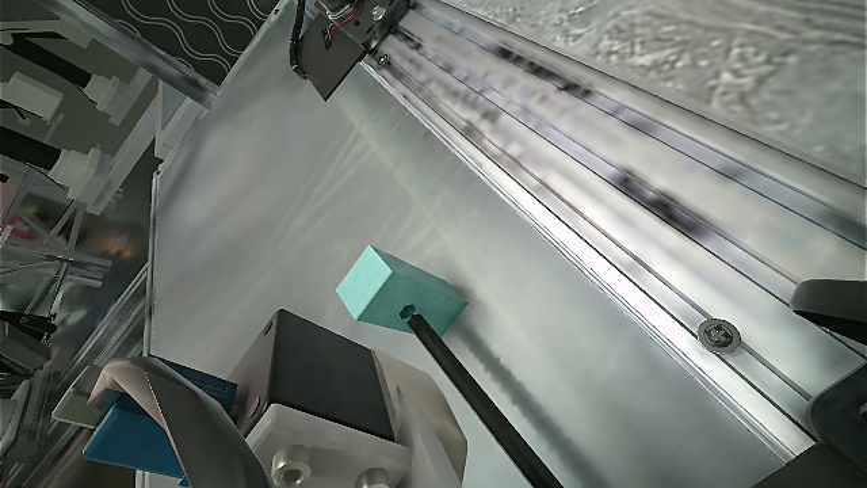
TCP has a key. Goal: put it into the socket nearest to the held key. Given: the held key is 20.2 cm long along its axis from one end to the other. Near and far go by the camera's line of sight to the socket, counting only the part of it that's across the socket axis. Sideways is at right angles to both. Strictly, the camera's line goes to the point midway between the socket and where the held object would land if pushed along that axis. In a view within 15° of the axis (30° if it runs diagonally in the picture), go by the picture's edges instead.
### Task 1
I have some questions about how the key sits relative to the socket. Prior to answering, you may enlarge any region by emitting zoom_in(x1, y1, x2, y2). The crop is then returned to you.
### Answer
zoom_in(360, 250, 500, 390)
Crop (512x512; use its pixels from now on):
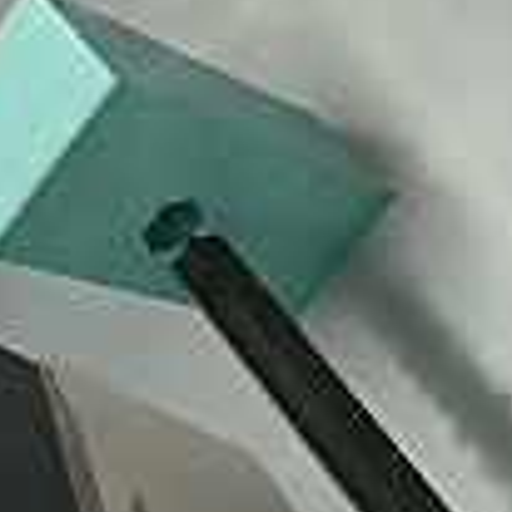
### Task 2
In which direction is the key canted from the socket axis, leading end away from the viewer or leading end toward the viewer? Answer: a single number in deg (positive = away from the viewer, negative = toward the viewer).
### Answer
+1
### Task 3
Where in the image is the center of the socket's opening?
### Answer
(173, 226)
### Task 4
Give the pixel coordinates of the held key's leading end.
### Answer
(198, 258)
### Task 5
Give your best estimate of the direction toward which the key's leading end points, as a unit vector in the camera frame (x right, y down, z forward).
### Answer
[-0.55, -0.50, 0.67]
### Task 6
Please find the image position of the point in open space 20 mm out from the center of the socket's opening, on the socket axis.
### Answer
(255, 326)
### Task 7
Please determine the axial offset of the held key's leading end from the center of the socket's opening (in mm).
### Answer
4.8 mm
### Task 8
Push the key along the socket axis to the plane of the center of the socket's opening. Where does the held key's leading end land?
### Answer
(180, 235)
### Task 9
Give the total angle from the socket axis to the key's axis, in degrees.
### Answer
1°
